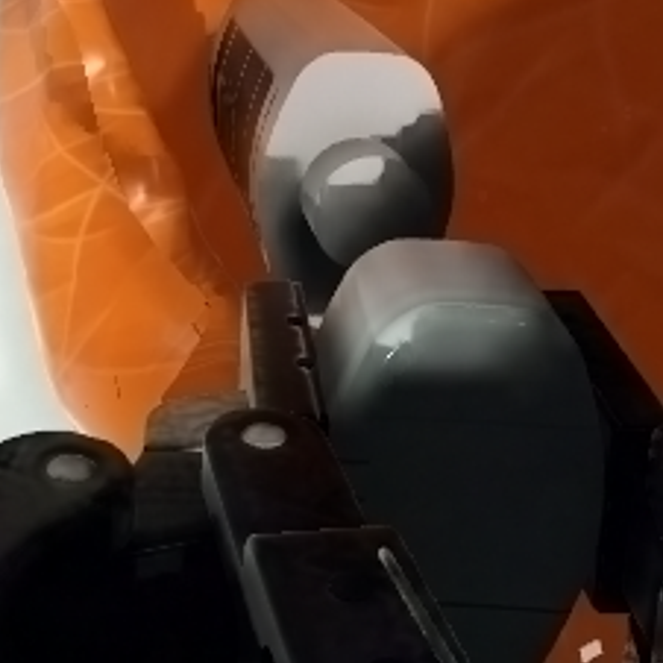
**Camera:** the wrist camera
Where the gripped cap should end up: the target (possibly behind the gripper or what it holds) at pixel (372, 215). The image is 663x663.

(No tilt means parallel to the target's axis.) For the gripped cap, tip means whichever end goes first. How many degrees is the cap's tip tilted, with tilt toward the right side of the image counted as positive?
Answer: 4°
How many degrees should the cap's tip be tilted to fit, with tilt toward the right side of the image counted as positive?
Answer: -4°
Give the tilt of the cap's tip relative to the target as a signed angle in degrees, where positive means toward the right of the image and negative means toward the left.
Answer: +4°
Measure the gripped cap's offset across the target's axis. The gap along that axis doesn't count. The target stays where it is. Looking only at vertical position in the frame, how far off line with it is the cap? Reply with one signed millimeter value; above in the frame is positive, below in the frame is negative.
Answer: -12.5 mm
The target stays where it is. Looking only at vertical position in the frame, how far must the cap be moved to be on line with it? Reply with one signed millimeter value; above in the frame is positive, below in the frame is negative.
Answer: +12.5 mm
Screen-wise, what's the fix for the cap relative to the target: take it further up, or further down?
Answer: Take it further up on the screen.
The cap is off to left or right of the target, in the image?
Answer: Left
